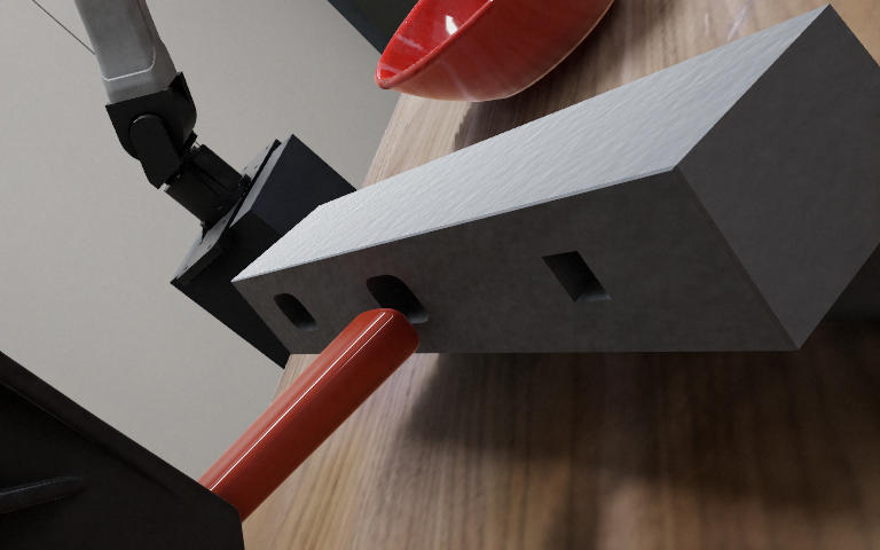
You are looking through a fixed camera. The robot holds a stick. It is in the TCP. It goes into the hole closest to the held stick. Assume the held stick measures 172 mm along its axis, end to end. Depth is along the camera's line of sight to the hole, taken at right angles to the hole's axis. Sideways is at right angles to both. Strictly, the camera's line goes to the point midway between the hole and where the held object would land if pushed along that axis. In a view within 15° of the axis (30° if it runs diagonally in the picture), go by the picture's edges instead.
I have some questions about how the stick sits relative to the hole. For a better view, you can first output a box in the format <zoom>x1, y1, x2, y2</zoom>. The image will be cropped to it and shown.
<zoom>220, 170, 520, 470</zoom>
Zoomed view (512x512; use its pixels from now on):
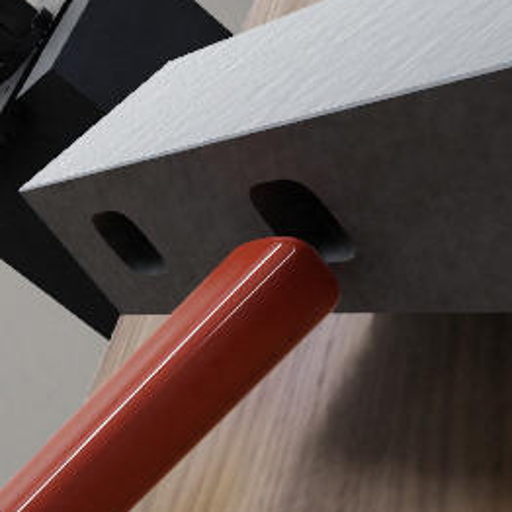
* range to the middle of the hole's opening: 22.6 cm
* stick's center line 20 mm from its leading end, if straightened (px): [200, 358]
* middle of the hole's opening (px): [300, 222]
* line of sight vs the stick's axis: 66°
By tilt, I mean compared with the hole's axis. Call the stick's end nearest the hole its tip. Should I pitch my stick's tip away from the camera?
No.
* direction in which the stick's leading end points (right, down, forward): [0.61, -0.63, 0.47]
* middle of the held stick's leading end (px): [300, 261]
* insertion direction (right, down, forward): [0.66, -0.63, 0.41]
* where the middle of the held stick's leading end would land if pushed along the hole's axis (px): [318, 244]
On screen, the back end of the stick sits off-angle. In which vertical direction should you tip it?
Up
